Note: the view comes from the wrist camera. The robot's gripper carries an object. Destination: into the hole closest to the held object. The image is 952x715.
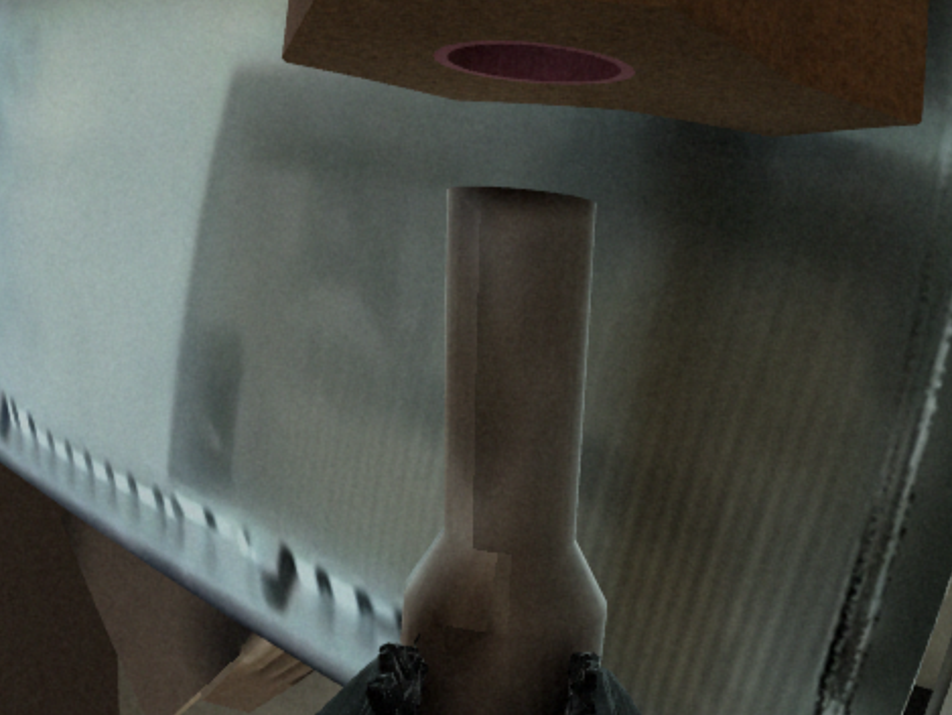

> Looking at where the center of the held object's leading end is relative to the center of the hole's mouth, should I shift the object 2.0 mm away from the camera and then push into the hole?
Not yet. Swing the object's tail end 3° away from the camera, pivoting on its leading end. Then make that move, and guide it straight in.
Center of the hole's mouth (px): (534,64)
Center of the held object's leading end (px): (522,192)
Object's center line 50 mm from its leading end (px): (487,619)
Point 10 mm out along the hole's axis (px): (526,147)
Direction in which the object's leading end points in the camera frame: [0.09, -0.97, -0.22]
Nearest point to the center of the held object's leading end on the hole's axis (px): (522,194)
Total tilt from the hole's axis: 3°
